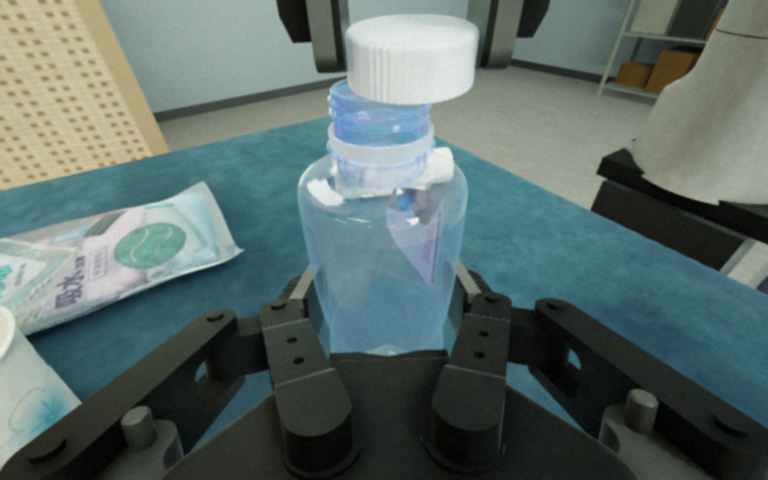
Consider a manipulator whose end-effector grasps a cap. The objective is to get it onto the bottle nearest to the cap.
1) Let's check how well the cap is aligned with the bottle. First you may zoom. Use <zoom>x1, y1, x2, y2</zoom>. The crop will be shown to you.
<zoom>230, 0, 560, 330</zoom>
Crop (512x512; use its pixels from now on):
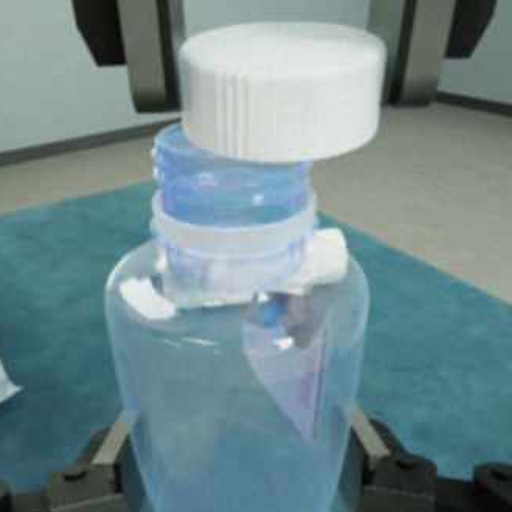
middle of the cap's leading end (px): (278, 125)
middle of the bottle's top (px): (232, 133)
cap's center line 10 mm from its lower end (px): (280, 55)
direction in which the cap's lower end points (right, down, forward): [0.03, 0.72, 0.69]
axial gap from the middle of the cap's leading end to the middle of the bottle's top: 2.8 mm
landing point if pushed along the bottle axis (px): (278, 143)

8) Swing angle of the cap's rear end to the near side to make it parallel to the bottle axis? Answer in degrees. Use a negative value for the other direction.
-5

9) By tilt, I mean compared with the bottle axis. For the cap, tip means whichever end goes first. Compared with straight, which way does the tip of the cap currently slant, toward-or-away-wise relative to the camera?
Away from the camera

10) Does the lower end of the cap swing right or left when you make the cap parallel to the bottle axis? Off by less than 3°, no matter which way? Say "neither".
neither

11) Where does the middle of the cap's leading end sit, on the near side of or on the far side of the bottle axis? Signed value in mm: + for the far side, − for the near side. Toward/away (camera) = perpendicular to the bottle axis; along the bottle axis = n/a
-6.2
